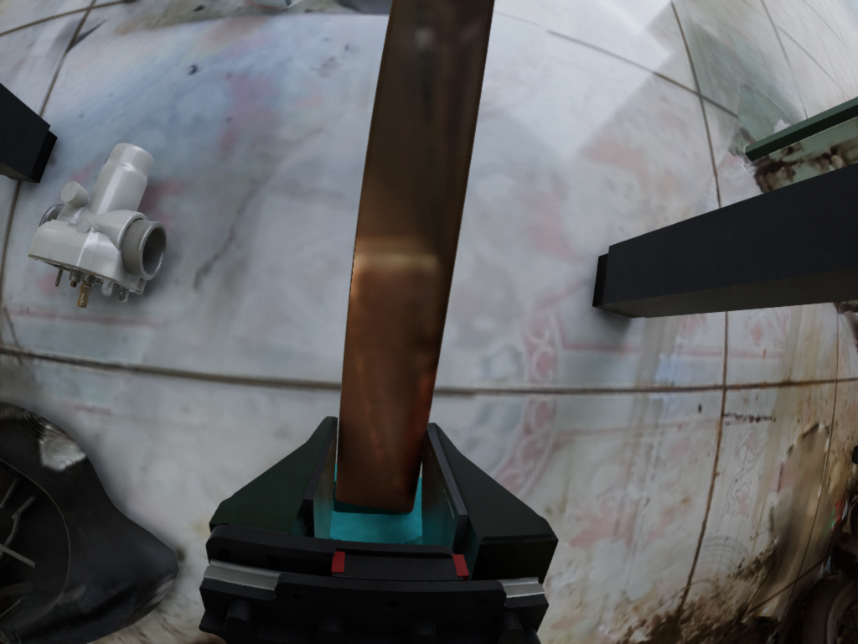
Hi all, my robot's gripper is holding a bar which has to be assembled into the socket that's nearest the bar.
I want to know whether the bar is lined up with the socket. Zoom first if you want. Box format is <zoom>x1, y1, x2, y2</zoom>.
<zoom>180, 170, 580, 570</zoom>
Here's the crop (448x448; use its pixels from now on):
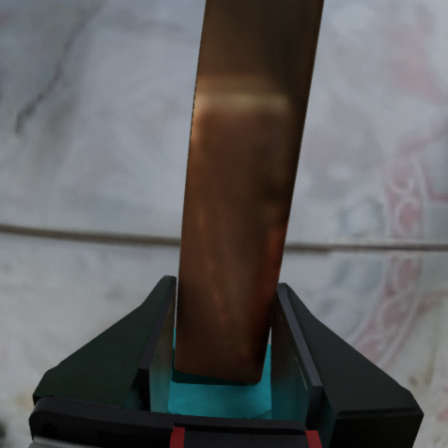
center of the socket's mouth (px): [213, 366]
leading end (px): [220, 360]
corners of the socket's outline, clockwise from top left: [170, 347], [253, 351], [259, 386], [168, 382]
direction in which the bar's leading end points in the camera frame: [-0.14, 0.95, 0.29]
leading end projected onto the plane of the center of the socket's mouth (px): [219, 366]
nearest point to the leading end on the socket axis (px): [213, 361]
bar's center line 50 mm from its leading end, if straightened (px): [230, 257]
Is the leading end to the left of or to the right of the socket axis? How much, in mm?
right, 2.7 mm
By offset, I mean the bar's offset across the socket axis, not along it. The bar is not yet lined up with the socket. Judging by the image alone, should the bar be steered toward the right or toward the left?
Toward the left
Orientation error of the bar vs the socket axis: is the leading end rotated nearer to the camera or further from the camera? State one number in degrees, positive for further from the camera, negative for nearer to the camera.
+1
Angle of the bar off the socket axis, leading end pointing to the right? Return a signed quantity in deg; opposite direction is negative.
0
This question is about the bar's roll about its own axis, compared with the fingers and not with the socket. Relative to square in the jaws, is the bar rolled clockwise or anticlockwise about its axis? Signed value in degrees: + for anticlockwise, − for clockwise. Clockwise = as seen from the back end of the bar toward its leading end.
-7
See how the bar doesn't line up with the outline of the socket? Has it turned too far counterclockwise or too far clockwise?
clockwise
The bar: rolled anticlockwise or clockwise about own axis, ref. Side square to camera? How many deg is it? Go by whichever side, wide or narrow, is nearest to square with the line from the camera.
clockwise, 4 degrees
